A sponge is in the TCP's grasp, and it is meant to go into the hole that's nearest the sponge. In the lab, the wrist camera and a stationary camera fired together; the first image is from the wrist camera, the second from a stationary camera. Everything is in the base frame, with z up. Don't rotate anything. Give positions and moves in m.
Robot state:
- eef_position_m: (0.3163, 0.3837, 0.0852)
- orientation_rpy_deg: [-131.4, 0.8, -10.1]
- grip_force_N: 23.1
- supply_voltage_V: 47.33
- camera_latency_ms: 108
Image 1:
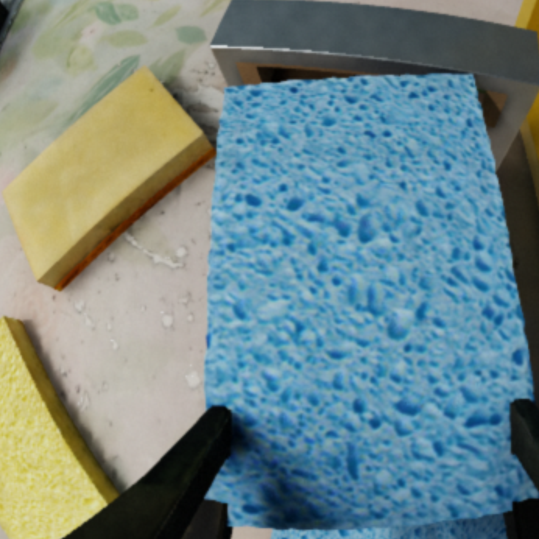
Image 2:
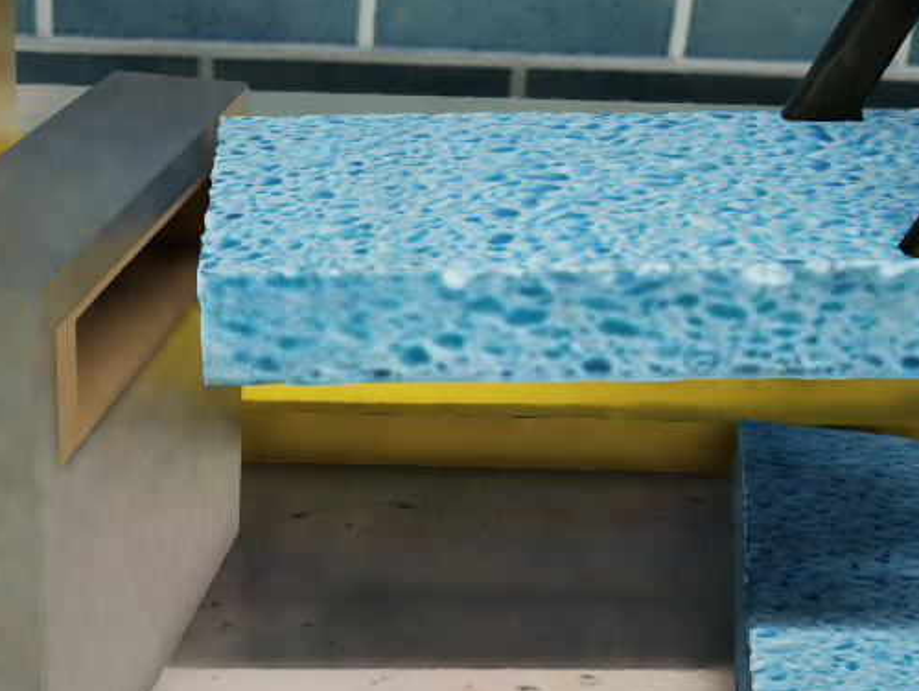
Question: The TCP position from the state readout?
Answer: (0.3163, 0.3837, 0.0852)
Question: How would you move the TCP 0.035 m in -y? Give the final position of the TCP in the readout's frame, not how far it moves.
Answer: (0.3163, 0.3487, 0.0852)
